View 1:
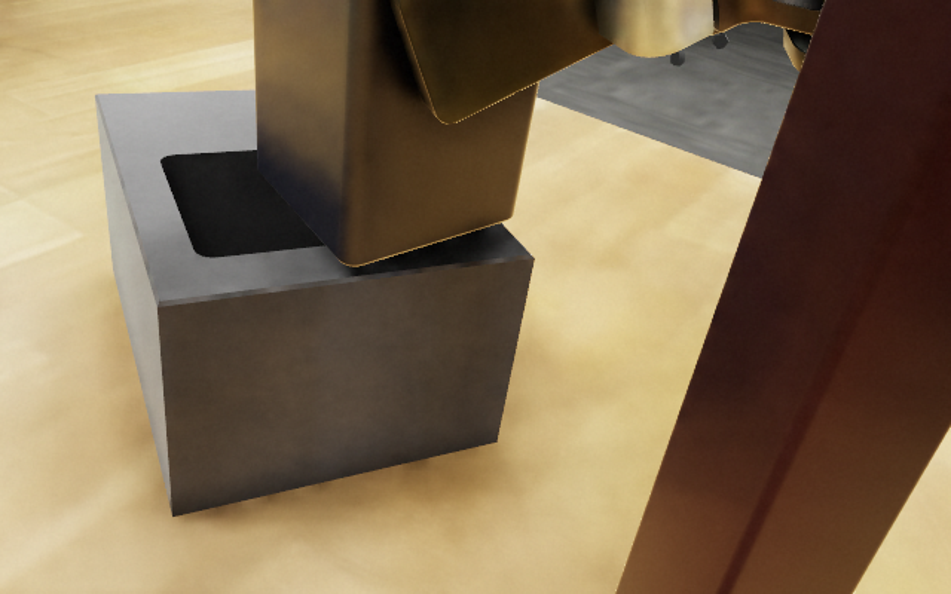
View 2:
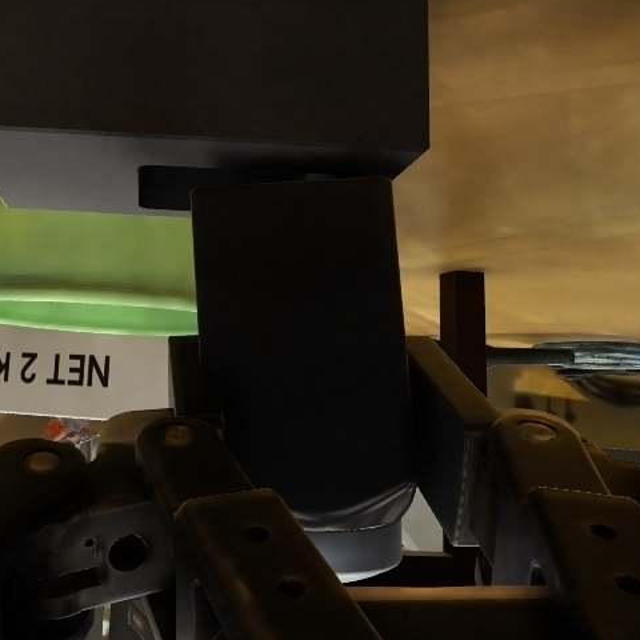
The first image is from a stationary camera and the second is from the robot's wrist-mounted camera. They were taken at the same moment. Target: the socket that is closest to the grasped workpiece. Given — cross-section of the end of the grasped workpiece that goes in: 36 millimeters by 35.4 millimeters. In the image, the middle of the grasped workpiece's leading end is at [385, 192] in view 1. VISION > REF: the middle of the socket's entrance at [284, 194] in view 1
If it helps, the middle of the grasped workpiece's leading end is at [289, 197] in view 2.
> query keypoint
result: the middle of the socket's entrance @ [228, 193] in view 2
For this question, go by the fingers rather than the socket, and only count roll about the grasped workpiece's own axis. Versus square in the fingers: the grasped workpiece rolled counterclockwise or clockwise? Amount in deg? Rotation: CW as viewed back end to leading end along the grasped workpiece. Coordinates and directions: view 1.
Counterclockwise, 11.1 deg

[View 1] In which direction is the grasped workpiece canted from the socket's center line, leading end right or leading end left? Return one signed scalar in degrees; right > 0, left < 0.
+1.7

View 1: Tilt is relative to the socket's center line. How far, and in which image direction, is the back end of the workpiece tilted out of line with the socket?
1.7° to the left

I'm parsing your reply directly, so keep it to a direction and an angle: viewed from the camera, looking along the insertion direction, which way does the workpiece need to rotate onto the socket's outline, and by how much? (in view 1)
clockwise 10.7°

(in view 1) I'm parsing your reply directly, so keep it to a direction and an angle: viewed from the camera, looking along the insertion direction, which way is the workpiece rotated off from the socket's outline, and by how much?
counterclockwise 10.7°

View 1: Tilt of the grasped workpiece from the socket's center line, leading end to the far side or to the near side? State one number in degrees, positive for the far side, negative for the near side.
+5.4

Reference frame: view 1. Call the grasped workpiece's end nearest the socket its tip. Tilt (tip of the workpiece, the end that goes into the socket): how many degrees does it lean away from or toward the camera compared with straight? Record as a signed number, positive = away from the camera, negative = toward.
5.4°

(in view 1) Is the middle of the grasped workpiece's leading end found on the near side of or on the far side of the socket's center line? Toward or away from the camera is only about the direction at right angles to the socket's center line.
Near side

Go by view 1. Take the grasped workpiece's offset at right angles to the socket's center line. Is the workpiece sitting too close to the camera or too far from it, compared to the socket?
Too close
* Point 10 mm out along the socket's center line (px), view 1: [285, 144]
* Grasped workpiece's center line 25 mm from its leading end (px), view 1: [393, 63]
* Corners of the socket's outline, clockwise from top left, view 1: [157, 155], [349, 144], [420, 235], [197, 259]
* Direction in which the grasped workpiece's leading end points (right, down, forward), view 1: [-0.12, 0.78, 0.62]
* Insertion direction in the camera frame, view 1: [-0.14, 0.83, 0.54]
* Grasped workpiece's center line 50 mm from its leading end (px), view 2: [302, 460]
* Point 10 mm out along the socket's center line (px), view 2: [227, 238]
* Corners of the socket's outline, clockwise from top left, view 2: [137, 164], [341, 174], [303, 217], [138, 208]
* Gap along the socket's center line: 4.2 mm
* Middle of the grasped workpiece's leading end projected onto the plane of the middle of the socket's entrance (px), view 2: [290, 177]
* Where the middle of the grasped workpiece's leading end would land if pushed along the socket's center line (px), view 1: [383, 213]
